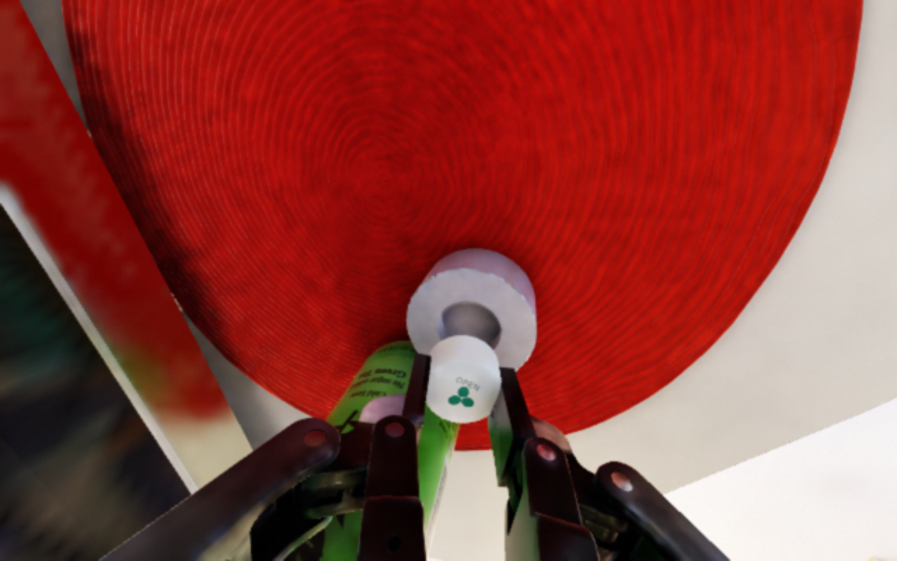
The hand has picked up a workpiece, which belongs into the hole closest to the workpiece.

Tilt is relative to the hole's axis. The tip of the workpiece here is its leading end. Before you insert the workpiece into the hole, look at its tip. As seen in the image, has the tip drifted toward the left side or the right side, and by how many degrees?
The left side, 11 degrees
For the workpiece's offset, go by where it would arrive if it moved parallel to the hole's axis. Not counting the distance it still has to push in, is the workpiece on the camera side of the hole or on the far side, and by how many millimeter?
On the far side, 2.6 mm.
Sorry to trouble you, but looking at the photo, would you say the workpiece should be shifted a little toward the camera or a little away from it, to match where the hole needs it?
toward
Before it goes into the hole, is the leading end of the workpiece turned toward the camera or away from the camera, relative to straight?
away
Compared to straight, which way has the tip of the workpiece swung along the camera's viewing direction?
Away from the camera
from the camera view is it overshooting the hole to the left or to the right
to the right
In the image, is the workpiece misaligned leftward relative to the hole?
No
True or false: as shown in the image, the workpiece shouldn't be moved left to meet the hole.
False
